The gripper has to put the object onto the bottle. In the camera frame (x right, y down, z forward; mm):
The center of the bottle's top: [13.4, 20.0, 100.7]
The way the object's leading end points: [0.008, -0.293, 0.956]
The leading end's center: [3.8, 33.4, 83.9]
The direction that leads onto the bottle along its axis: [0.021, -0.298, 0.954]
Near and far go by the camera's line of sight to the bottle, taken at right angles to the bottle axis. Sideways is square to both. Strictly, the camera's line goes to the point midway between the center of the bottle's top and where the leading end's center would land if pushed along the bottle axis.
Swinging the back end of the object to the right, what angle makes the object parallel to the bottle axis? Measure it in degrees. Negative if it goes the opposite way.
-1

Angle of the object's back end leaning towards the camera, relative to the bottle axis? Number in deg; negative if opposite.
0

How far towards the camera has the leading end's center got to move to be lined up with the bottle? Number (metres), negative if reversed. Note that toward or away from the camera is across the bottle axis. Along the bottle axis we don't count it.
0.0066

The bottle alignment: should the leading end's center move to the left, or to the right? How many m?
Right, 0.0102 m
